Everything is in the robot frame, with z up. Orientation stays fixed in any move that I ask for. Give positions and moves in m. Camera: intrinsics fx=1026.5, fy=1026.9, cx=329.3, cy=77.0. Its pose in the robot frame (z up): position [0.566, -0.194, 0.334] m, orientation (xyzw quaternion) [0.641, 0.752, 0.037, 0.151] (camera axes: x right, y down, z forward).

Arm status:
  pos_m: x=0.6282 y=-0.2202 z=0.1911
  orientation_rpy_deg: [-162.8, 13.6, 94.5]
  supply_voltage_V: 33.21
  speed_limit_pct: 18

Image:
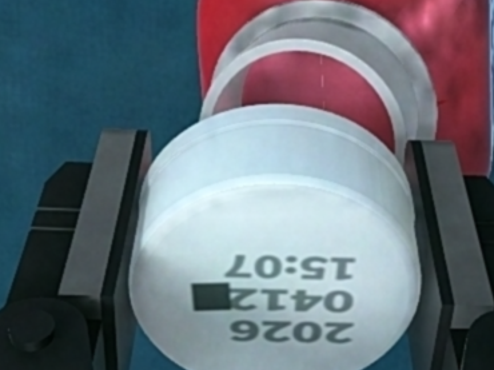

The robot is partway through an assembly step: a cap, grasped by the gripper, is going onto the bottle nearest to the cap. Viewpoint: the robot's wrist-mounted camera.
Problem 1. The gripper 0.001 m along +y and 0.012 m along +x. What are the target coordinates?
x=0.6402 y=-0.2192 z=0.1911
